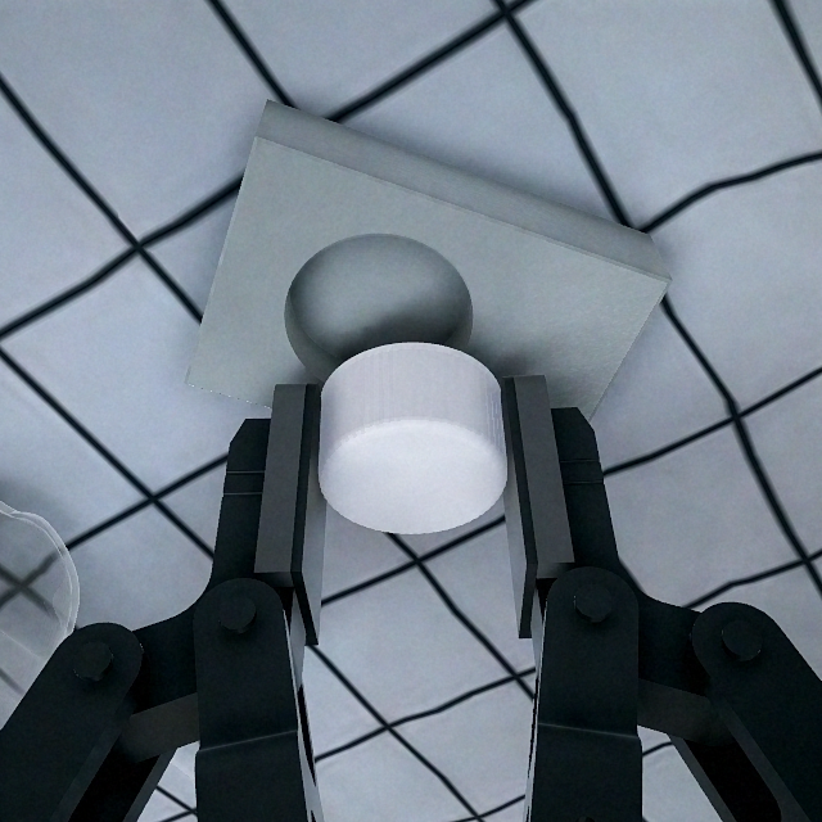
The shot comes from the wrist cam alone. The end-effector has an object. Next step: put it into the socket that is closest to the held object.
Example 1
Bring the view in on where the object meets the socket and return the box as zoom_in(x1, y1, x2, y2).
zoom_in(140, 30, 650, 540)
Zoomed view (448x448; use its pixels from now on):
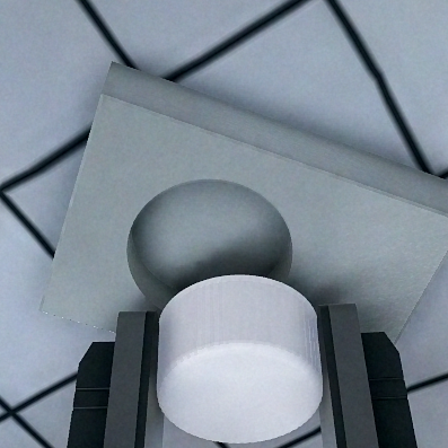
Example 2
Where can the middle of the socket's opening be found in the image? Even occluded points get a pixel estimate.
(209, 255)
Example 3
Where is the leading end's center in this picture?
(238, 330)
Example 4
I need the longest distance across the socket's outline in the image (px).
166 px
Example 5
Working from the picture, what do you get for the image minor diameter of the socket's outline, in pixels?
143 px
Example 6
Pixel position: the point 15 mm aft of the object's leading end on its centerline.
(239, 391)
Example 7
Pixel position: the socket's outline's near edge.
(208, 178)
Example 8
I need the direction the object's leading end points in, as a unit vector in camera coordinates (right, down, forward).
[-0.02, -0.76, 0.65]
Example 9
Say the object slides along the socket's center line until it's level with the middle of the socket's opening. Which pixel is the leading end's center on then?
(237, 309)
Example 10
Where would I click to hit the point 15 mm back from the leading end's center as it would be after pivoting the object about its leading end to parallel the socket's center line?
(239, 377)
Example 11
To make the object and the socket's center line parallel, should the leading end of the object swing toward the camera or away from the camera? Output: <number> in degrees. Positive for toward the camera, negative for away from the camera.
-14
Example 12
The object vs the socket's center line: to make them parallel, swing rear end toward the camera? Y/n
Yes
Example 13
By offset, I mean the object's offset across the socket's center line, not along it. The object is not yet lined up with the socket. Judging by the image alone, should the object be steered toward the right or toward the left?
Toward the left
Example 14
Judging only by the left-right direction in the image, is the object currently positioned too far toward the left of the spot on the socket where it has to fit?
No
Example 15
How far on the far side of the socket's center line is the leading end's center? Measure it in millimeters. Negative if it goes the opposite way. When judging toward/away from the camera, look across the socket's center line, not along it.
13
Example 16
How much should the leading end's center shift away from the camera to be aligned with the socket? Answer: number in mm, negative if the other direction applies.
-13
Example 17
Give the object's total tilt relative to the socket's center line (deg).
14 degrees
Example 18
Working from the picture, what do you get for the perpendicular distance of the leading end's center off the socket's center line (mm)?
14 mm
